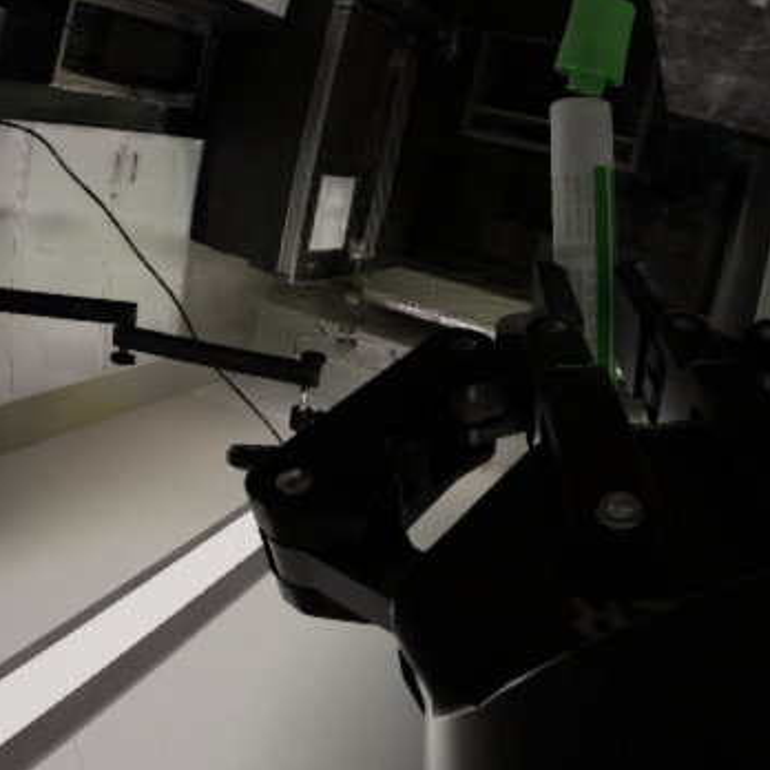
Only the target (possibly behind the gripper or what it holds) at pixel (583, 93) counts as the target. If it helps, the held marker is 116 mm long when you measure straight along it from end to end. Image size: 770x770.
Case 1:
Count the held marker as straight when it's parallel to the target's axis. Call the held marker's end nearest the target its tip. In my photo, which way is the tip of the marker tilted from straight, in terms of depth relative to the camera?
Away from the camera
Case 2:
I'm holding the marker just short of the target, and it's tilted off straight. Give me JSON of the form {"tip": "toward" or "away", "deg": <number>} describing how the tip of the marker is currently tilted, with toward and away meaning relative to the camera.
{"tip": "away", "deg": 7.7}
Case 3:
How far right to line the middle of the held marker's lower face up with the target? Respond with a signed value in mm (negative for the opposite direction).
0
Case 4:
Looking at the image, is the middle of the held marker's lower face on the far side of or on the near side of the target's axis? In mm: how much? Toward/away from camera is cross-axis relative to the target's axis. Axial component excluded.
Unclear from this view: somewhere between 3 mm to the near side and 13 mm to the far side. I'd look again from closer, or from another side.
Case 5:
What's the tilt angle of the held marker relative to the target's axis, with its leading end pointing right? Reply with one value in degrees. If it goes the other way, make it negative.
-15.0
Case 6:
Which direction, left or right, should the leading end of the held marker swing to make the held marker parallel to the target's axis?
right
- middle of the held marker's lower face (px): (580, 104)
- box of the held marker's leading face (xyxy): [550, 96, 610, 112]
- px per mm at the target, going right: 3.7
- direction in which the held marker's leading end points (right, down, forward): [-0.02, -1.00, -0.03]
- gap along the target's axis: 2 mm
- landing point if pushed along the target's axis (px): (582, 96)
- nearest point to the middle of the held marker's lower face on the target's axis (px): (581, 101)
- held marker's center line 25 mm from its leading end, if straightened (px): (559, 190)
